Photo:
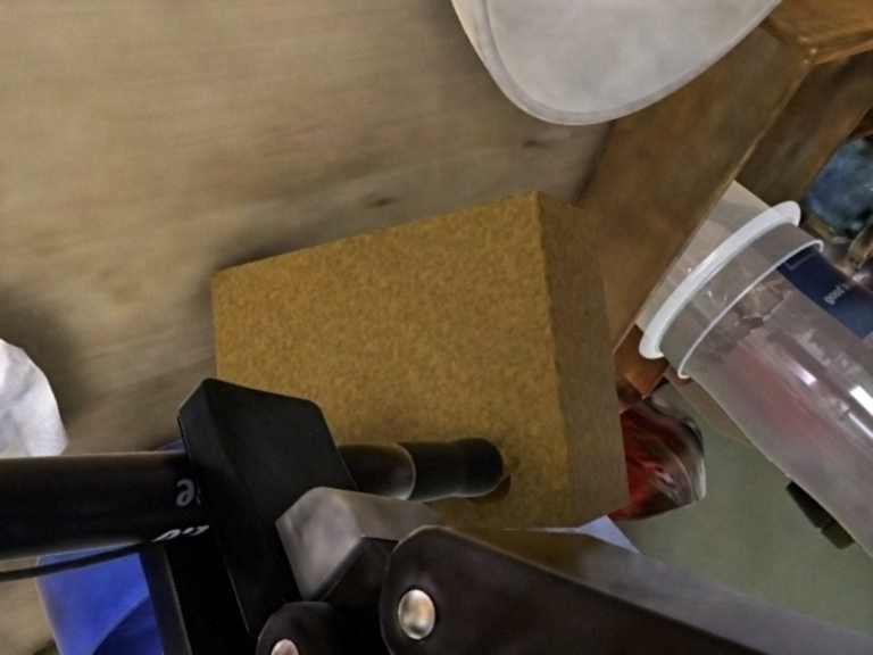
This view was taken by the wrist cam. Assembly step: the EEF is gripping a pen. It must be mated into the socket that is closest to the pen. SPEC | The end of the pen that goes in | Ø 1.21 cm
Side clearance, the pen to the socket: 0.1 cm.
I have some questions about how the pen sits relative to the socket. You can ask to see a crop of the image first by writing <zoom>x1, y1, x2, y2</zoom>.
<zoom>400, 310, 660, 570</zoom>
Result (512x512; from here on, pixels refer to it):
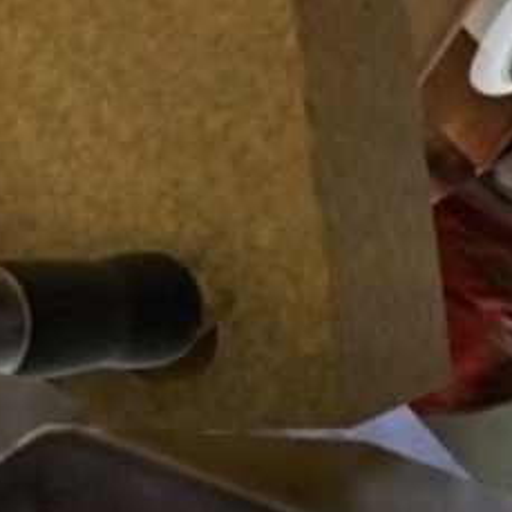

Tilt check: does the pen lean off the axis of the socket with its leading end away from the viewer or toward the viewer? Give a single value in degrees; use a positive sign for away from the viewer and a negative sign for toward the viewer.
-1

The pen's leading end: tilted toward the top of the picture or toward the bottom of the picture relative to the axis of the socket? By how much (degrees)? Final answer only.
4 degrees down

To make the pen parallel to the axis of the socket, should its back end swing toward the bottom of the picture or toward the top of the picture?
down

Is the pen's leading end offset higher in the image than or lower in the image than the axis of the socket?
higher

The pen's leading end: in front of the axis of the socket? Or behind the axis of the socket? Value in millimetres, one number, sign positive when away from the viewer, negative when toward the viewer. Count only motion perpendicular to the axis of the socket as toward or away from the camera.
-9.8

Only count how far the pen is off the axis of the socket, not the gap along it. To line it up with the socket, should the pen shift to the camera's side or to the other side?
the other side
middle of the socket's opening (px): (164, 328)
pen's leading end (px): (225, 300)
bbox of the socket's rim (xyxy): [113, 268, 217, 388]
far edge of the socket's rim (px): (115, 339)
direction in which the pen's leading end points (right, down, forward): [0.56, 0.09, 0.82]
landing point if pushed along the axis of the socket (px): (233, 299)
